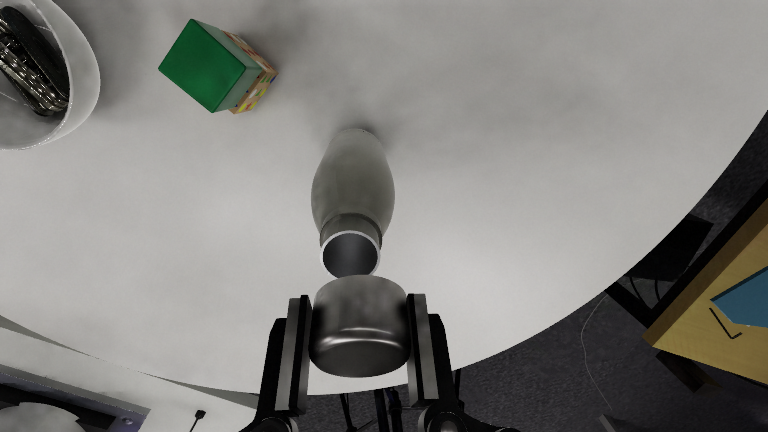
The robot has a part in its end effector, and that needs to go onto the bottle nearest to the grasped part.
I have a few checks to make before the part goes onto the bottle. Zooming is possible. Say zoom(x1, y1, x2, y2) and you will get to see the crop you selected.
zoom(270, 170, 490, 390)
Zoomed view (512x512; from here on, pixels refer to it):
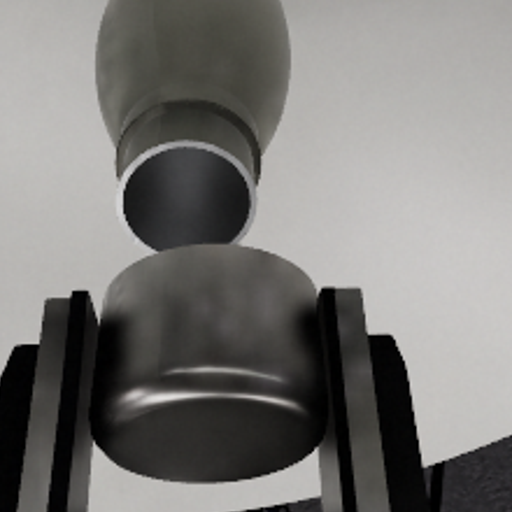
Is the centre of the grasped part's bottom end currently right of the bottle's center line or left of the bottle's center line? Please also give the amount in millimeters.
right, 6 mm
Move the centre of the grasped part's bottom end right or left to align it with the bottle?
left
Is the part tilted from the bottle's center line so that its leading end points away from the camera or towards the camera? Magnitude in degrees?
towards, 20.3 degrees
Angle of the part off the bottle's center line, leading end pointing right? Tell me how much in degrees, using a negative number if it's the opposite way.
-0.7
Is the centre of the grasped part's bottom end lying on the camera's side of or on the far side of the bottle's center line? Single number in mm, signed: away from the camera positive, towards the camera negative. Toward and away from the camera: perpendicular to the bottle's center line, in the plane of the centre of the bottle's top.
0
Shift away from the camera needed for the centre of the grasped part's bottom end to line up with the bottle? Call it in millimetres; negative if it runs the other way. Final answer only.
0
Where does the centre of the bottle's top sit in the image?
(186, 204)
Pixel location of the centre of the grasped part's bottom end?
(211, 300)
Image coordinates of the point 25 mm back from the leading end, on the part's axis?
(211, 437)
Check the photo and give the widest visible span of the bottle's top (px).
141 px
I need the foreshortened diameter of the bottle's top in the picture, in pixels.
121 px
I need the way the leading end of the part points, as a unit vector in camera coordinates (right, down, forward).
[-0.05, -0.69, 0.72]
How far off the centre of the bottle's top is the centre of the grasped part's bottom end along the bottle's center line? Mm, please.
35 mm
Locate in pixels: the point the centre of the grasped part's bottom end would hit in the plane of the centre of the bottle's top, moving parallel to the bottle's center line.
(211, 202)
